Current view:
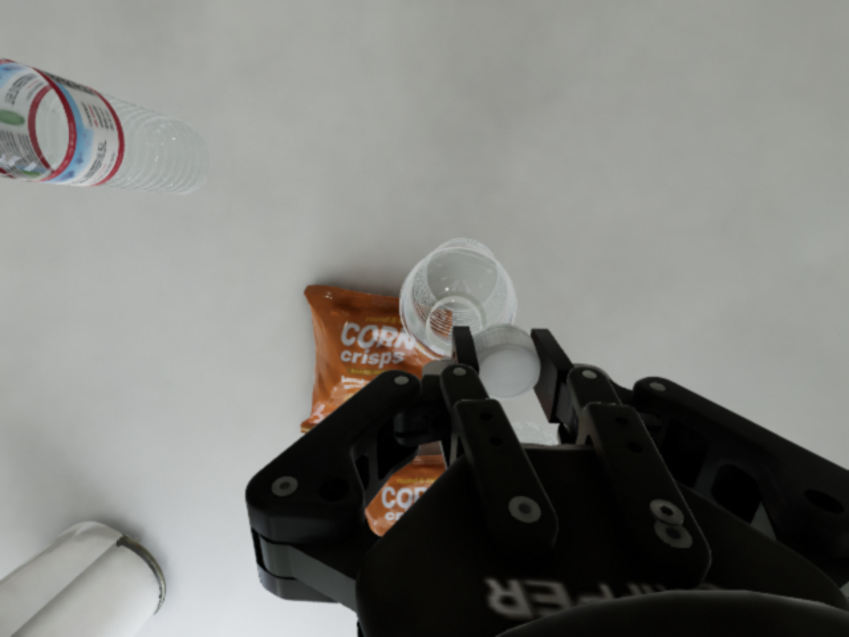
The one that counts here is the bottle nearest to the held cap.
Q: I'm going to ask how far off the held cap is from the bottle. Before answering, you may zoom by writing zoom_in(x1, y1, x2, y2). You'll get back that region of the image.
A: zoom_in(400, 210, 640, 450)
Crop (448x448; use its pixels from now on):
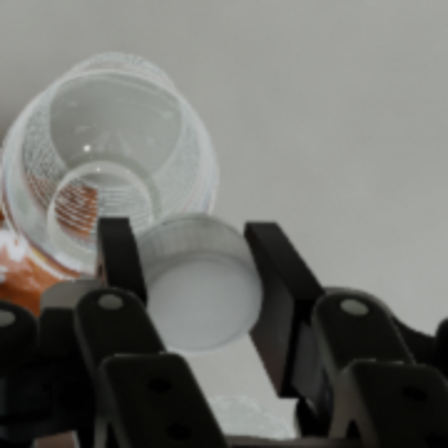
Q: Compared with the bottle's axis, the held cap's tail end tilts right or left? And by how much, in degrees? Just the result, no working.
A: right, 3°
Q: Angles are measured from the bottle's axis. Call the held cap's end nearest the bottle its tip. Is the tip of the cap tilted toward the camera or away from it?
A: toward
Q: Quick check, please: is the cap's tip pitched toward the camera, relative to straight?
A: Yes
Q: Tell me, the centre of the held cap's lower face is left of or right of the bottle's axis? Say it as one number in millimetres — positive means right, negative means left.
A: 19.0
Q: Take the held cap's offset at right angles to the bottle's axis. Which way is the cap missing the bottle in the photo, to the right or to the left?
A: It's missing it to the right.
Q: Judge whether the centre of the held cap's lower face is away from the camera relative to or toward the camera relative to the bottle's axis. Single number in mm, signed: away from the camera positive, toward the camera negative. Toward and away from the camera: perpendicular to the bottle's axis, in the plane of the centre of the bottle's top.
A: 8.6
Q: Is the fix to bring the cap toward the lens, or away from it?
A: Toward the lens, 8.6 mm.
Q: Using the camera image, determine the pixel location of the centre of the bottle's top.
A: [101, 210]
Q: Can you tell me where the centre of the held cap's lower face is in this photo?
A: [186, 266]
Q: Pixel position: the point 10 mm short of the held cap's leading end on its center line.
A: [193, 293]
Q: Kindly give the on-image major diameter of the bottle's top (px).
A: 119 px
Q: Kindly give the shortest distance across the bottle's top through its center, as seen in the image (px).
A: 114 px
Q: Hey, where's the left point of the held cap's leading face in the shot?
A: [122, 271]
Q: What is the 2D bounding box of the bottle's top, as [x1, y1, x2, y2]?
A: [42, 151, 162, 266]
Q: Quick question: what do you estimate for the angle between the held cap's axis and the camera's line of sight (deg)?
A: 36°
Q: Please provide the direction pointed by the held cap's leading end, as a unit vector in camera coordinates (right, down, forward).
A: [0.02, -0.50, 0.87]
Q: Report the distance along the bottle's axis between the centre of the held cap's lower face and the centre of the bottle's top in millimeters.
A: Can't tell exactly when looking along the axis: about 9 to 29 mm. A side view would settle it.
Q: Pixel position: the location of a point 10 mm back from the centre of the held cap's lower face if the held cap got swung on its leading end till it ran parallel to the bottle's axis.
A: [190, 281]
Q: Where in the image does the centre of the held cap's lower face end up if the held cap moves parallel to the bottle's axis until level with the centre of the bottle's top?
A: [180, 239]
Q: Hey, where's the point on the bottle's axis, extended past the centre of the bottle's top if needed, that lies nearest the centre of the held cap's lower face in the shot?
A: [98, 233]
